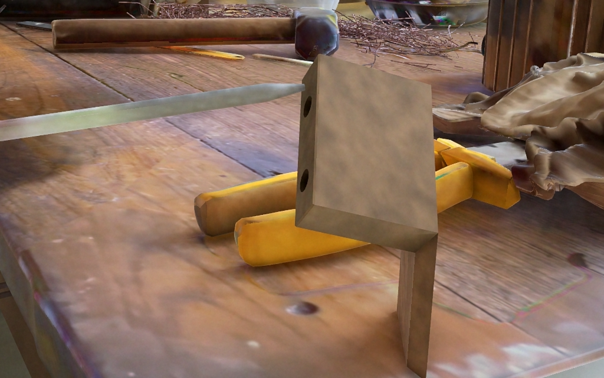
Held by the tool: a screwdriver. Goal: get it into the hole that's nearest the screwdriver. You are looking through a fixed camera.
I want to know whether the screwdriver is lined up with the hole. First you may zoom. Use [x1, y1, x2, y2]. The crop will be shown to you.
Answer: [220, 30, 350, 160]
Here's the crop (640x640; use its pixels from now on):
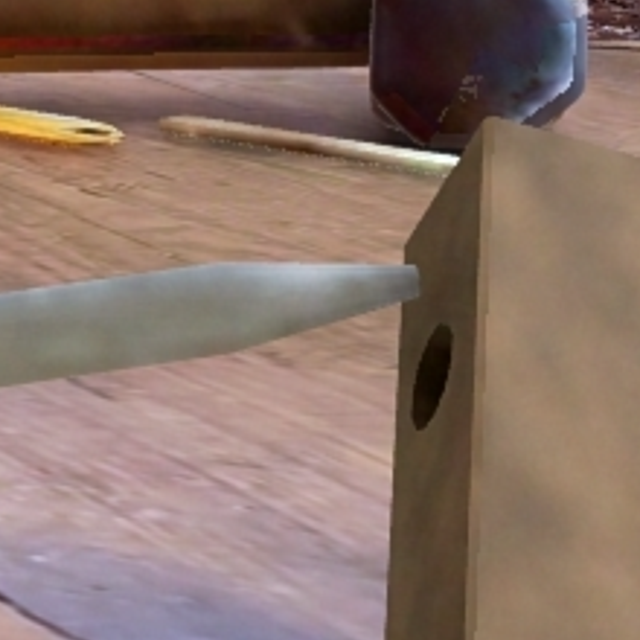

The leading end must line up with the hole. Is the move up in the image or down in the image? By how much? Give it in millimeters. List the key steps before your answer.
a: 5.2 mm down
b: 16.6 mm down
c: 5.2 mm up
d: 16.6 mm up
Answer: Leading end at (416, 281), hole at (431, 376)
Gap along the axis ≈ 2.5 mm
Pushed straight in, it lands at (454, 291)
Its miss has a component of 87.4 px up in the image
Scale that way ≈ 16.65 px/mm
Offset = 87.4 / 16.65 = 5.2 mm
So: a

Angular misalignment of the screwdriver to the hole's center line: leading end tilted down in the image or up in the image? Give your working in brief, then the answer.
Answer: Leading end at (416, 281)
20 mm back along its center line: (90, 326)
If it were straight, that would be at (99, 196)
The difference has a component of 127.5 px down in the image
At about 17.06 px/mm, that's 127.5 / 17.06 = 7.5 mm
Its rear end leans asin(7.5 / 20) = 22° that way, so its leading end points up in the image
So: up
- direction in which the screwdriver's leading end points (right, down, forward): [0.96, -0.16, 0.22]
